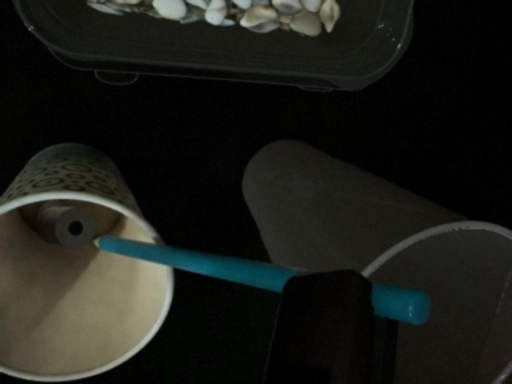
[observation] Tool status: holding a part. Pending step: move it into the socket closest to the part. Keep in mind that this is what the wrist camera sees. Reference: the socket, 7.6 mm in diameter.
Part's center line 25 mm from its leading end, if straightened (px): [116, 244]
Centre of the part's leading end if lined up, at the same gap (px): [100, 231]
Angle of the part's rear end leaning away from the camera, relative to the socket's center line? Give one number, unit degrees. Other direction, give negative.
-1
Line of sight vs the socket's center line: 20°
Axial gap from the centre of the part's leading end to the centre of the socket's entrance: 32.8 mm
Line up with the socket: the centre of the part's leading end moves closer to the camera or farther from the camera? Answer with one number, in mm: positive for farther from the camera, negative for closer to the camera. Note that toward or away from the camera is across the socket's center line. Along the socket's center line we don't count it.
2.5
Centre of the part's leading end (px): [93, 240]
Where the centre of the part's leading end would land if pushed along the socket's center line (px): [69, 236]
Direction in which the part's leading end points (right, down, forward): [-0.62, 0.00, 0.79]
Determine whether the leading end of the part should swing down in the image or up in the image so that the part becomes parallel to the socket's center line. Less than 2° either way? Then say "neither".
neither
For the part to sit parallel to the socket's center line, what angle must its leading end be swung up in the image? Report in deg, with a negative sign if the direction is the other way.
-1
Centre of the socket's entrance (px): [75, 228]
